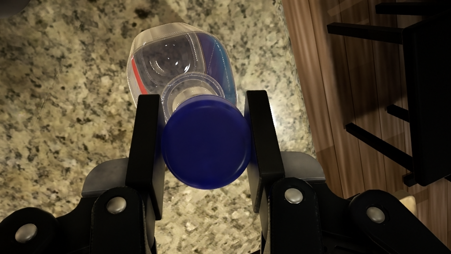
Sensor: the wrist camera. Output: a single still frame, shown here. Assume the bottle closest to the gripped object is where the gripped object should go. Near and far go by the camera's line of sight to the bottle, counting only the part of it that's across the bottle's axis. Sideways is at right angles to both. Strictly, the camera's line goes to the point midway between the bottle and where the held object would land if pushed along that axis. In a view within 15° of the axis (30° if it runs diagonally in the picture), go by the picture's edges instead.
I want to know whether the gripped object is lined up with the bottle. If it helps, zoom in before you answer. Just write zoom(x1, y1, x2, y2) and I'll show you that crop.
zoom(130, 50, 280, 200)
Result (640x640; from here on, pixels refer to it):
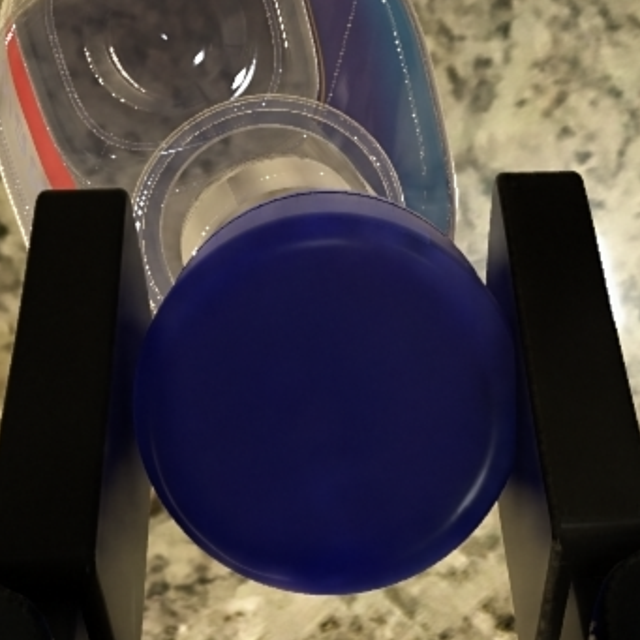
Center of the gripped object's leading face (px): [329, 356]
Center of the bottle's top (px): [297, 286]
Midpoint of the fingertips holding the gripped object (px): [326, 264]
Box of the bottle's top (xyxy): [176, 169, 412, 396]
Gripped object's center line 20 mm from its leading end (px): [330, 405]
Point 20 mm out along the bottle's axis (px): [333, 356]
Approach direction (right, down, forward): [-0.24, -0.35, 0.90]
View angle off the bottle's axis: 21°
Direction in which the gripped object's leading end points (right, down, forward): [-0.06, -0.17, 0.98]
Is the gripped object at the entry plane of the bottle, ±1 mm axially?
No
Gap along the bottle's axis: 20.8 mm
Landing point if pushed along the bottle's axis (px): [292, 283]
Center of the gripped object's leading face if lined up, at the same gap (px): [335, 359]
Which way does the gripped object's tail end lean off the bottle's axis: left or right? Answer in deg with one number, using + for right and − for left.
-5
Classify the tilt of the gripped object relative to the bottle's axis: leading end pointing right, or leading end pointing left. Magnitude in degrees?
Right, 5°
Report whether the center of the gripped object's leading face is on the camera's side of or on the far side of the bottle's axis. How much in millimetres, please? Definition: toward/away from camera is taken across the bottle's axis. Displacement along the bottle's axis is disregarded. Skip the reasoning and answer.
Camera's side, 0.5 mm
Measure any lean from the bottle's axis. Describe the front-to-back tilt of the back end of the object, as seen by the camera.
Leaning toward the camera
